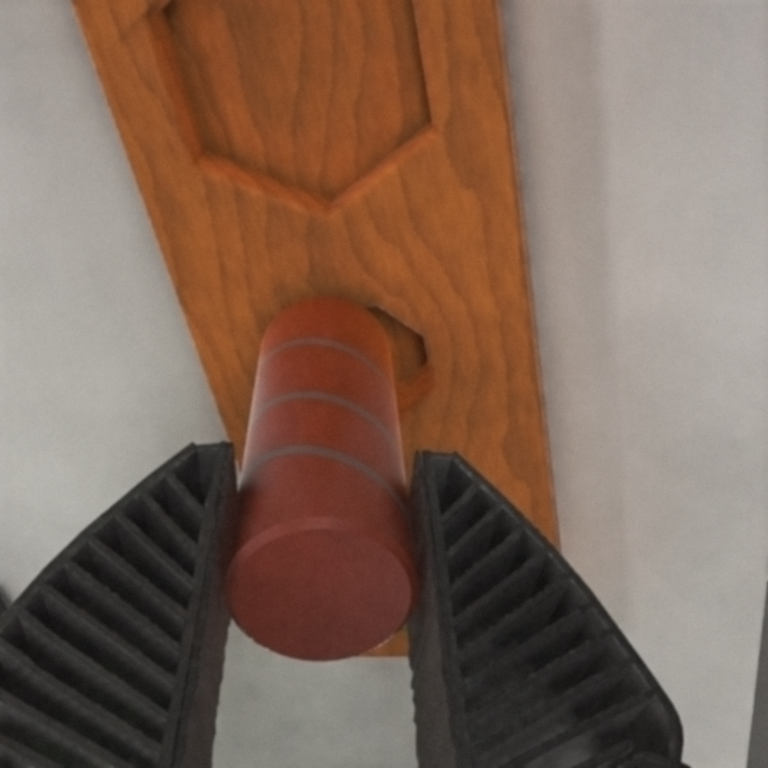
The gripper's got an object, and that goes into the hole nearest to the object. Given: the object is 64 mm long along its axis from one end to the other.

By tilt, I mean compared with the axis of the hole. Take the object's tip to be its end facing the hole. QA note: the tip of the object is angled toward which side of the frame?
Left
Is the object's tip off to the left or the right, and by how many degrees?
The left, 9°
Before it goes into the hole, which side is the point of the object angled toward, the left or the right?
It's angled toward the left.
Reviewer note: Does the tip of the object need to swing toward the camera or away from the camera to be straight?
The tip needs to swing 8° toward the camera.
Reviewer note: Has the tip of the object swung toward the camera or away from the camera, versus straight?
The tip has swung 8° away from the camera.
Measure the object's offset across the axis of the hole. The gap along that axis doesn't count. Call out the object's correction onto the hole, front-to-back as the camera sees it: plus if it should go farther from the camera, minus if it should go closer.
+3.7 mm
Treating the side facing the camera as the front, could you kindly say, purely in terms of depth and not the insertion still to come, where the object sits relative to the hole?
In front of it
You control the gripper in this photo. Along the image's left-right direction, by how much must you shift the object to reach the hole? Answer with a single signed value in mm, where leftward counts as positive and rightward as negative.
-7.6 mm
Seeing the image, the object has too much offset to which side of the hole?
The left
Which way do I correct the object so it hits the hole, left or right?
right
